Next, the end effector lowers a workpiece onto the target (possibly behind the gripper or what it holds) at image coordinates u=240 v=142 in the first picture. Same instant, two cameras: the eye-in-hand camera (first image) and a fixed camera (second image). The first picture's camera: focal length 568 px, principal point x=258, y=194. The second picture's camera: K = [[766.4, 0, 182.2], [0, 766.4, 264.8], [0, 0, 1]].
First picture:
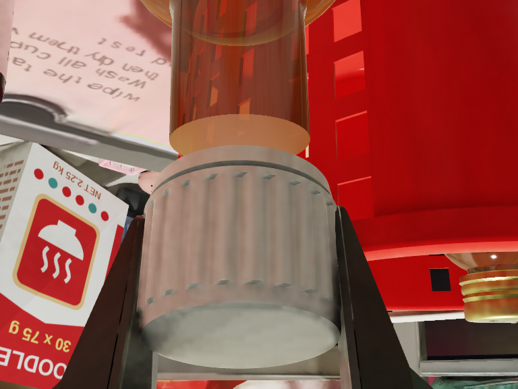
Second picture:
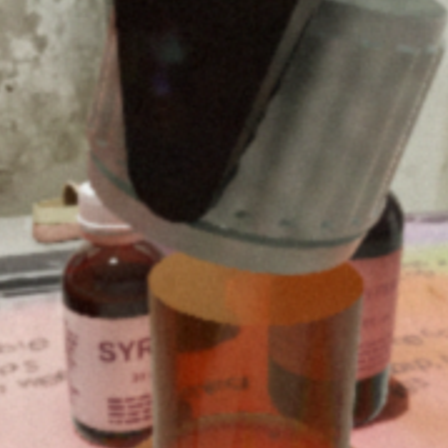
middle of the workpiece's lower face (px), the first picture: x=241, y=197
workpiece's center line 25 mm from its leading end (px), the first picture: x=240, y=338
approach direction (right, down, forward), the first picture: [-0.02, -0.96, 0.28]
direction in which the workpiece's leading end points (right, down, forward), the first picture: [-0.01, -0.84, 0.54]
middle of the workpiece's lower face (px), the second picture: x=223, y=199
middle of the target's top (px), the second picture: x=254, y=277
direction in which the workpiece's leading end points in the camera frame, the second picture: [-0.24, 0.84, 0.49]
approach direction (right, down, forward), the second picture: [0.01, 0.92, 0.38]
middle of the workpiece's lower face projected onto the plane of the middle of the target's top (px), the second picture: x=223, y=270
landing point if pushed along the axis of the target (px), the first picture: x=241, y=151
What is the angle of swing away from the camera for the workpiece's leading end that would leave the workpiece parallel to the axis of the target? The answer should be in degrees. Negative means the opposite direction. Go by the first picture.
-17
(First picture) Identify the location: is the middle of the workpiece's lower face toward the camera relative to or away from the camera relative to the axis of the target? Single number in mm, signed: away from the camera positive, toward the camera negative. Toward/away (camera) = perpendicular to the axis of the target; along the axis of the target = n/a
4.0
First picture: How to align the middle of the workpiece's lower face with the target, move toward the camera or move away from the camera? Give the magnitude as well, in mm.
toward, 4.0 mm
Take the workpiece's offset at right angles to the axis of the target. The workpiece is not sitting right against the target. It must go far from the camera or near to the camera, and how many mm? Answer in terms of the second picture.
Near to the camera, by 1.7 mm.
